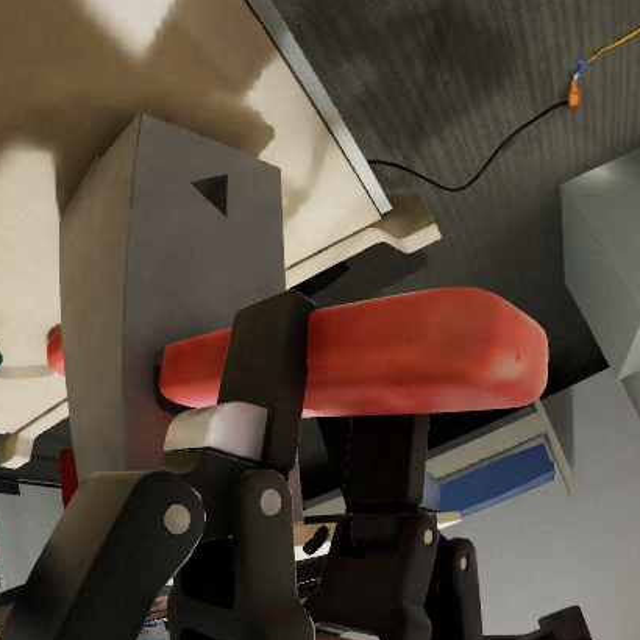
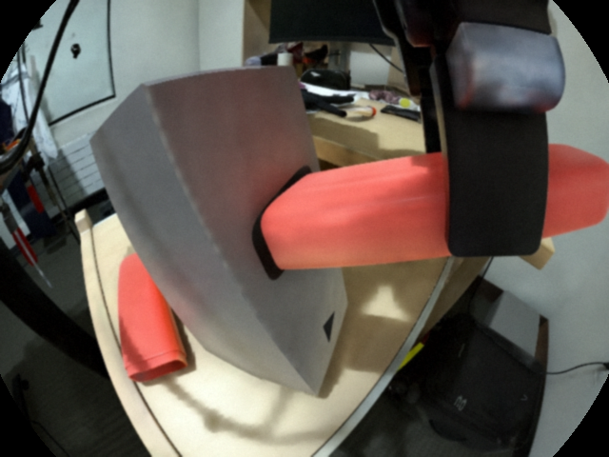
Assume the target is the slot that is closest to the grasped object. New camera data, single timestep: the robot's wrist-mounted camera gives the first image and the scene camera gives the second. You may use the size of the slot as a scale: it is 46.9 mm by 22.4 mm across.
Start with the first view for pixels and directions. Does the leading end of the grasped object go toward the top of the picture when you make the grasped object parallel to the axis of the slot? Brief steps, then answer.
Leading end at x=220, y=382
50 mm back along its center line: x=324, y=370
If it were straight, that would be at x=330, y=348
The difference has a component of 18.7 px toward the bottom of the picture
At about 3.95 px/mm, that's 18.7 / 3.95 = 4.7 mm
Its back end leans asin(4.7 / 50) = 5° that way, so its leading end points toward the top of the picture
Answer: No
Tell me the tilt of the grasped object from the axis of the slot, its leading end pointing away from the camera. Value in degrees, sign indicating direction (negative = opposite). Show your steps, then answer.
Leading end at x=220, y=382
50 mm back along its center line: x=324, y=370
If it were straight, that would be at x=330, y=348
The difference has a component of 10.6 px nearer to the camera
At about 2.65 px/mm, that's 10.6 / 2.65 = 4.0 mm
Its back end leans asin(4.0 / 50) = 5° that way, so its leading end points further from the camera
Answer: +5
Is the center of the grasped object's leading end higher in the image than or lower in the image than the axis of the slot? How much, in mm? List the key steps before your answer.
Leading end at x=220, y=382, slot at x=216, y=383
Gap along the axis ≈ 2.0 mm
Pushed straight in, it lands at x=216, y=383
Its miss has a component of 0.7 px toward the bottom of the picture
Scale that way ≈ 3.07 px/mm
Offset = 0.7 / 3.07 = 0.2 mm
Answer: Lower, 0.2 mm
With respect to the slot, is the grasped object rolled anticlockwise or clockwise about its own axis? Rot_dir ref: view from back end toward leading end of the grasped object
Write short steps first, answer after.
Across its leading end, its midline runs from x=216, y=412 to x=224, y=353
Matched to the slot, that would run from x=219, y=412 to x=220, y=353
So it's rolled about 8° clockwise
Answer: Clockwise
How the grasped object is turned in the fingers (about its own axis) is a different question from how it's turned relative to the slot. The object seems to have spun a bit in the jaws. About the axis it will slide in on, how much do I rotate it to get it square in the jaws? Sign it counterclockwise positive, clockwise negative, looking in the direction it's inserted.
-7°
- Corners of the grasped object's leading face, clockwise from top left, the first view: x=165, y=337, x=276, y=368, x=269, y=422, x=155, y=399
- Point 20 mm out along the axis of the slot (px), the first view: x=253, y=371
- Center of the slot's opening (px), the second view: x=293, y=214
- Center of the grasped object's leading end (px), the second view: x=298, y=213
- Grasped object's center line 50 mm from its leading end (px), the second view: x=455, y=191
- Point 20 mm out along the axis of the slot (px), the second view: x=352, y=213
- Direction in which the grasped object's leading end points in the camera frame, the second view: [-0.89, 0.11, 0.44]
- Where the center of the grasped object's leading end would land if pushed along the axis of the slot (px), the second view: x=293, y=213
